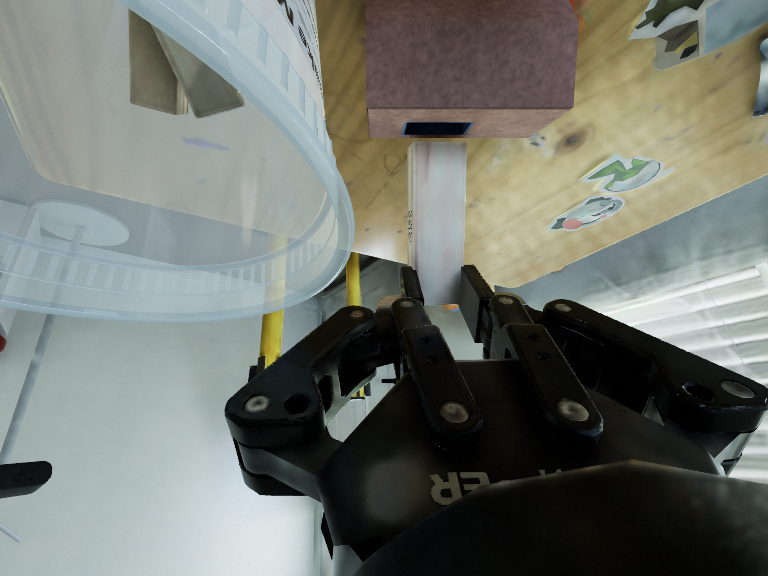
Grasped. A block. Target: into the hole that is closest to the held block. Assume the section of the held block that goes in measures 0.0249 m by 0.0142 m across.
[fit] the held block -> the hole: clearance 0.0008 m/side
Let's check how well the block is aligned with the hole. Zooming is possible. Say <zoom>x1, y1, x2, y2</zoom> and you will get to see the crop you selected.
<zoom>320, 110, 590, 380</zoom>
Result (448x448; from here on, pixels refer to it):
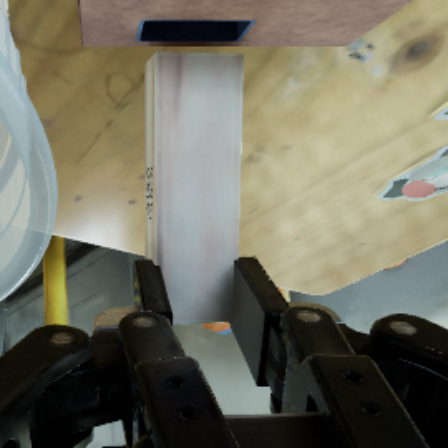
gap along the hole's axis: 0.0034 m
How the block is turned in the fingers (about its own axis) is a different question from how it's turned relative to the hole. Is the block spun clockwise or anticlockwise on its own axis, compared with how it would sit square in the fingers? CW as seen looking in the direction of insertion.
clockwise
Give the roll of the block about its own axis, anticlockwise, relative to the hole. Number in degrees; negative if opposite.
-6.8
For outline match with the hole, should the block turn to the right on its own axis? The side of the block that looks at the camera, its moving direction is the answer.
no
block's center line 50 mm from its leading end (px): [190, 236]
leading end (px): [192, 58]
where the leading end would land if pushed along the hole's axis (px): [193, 45]
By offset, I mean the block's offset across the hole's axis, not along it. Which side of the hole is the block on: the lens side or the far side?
the far side
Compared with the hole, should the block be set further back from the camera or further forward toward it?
Further forward
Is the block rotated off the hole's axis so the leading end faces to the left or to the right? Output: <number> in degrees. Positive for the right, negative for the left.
-0.2
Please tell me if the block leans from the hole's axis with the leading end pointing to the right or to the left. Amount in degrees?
left, 0.2°
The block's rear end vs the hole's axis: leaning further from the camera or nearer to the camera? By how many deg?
further, 2.6°
